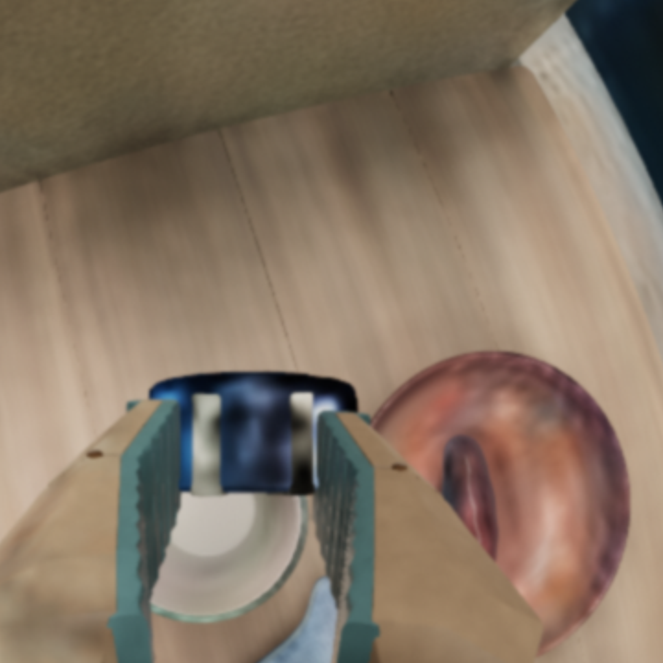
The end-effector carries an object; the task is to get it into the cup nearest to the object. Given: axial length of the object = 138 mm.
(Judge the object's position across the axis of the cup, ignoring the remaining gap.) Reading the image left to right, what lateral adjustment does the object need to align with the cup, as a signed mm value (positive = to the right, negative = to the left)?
-22 mm
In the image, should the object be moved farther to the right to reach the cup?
No
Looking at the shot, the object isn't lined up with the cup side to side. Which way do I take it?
Left
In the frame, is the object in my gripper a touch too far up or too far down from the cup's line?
up
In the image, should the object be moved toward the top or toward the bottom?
Bottom
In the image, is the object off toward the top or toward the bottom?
Top
